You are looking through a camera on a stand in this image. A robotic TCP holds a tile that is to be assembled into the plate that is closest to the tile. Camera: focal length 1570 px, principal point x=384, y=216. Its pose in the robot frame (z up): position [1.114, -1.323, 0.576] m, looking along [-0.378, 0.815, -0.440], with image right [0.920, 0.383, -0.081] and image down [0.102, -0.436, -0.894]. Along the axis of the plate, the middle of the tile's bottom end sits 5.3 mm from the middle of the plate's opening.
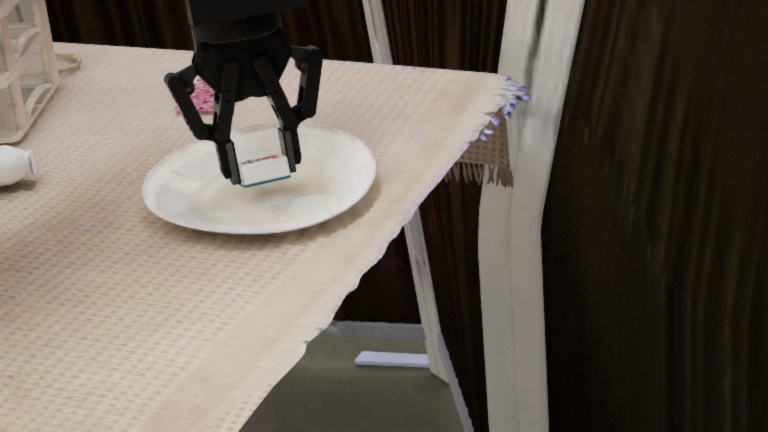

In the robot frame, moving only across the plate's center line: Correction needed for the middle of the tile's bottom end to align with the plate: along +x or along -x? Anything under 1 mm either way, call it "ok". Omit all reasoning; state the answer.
-x
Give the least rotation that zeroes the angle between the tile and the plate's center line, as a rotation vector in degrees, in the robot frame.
[12, 12, 0]
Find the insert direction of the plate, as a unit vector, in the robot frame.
[0.00, 0.00, -1.00]
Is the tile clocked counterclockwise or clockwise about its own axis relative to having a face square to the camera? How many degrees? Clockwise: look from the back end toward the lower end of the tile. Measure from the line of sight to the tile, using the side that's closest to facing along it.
9° counterclockwise
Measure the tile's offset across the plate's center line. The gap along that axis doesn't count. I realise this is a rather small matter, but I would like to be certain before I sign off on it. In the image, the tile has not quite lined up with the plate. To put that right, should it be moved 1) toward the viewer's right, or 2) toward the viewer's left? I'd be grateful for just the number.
2
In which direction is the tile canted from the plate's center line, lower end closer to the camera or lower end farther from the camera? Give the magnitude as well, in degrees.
17° closer
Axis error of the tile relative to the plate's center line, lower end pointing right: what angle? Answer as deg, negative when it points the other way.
4
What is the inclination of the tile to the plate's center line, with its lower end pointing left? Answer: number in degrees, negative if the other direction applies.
-4
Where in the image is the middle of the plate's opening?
x=262, y=186
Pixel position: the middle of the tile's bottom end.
x=264, y=181
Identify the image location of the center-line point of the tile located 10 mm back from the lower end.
x=261, y=169
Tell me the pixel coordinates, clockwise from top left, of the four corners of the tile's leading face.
x=237, y=184, x=284, y=173, x=291, y=177, x=243, y=188
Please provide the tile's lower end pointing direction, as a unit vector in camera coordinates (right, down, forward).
[0.19, 0.97, 0.17]
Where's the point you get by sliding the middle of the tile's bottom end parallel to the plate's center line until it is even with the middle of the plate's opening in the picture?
x=264, y=186
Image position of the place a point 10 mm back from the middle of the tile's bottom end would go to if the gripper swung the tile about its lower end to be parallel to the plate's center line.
x=262, y=170
